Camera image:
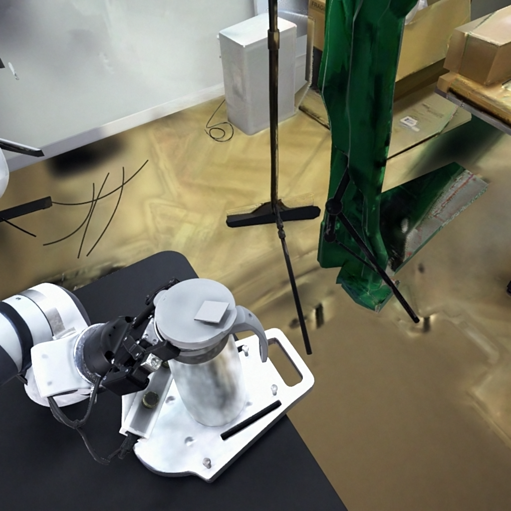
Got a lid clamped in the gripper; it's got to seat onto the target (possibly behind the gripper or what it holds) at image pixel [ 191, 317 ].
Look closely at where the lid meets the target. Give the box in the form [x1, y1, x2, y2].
[100, 210, 280, 390]
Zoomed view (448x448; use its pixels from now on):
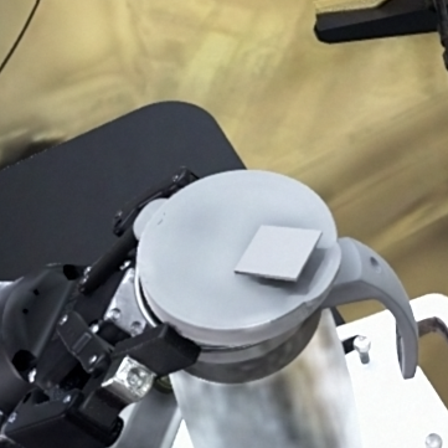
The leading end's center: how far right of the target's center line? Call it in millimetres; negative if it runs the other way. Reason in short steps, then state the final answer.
Leading end at (241,261), target at (226,266)
Gap along the axis ≈ 4.5 mm
Pushed straight on, it lands at (242,267)
Its miss has a component of 14.8 px right
Scale that way ≈ 2.29 px/mm
Offset = 14.8 / 2.29 = 6.5 mm
Answer: 6.5
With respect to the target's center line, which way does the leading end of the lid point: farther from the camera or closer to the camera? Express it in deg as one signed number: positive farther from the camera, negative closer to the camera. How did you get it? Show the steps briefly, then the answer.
If it were straight, the lid would be seen about 33° from end-on
It's seen about 37° from end-on
Its top leans 37 - 33 = 4° farther from the camera, so its leading end points closer to the camera
Answer: -4
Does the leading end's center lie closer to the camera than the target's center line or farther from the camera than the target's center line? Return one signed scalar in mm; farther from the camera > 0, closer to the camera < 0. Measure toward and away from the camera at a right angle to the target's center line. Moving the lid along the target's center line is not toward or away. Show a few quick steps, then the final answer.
Leading end at (241,261), target at (226,266)
Gap along the axis ≈ 4.5 mm
Pushed straight on, it lands at (242,267)
Its miss has a component of 5.9 px closer to the camera
Scale that way ≈ 1.89 px/mm
Offset = 5.9 / 1.89 = 3.1 mm
Answer: -3.1
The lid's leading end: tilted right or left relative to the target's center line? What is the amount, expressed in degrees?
Left, 3 degrees
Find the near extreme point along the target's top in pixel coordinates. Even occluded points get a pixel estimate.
(251,346)
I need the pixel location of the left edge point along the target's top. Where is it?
(133,296)
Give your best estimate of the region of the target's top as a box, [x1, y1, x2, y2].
[133, 189, 319, 351]
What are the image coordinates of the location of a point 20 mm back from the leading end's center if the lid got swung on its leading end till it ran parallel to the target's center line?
(233,236)
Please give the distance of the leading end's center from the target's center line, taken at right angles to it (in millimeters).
7.2 mm
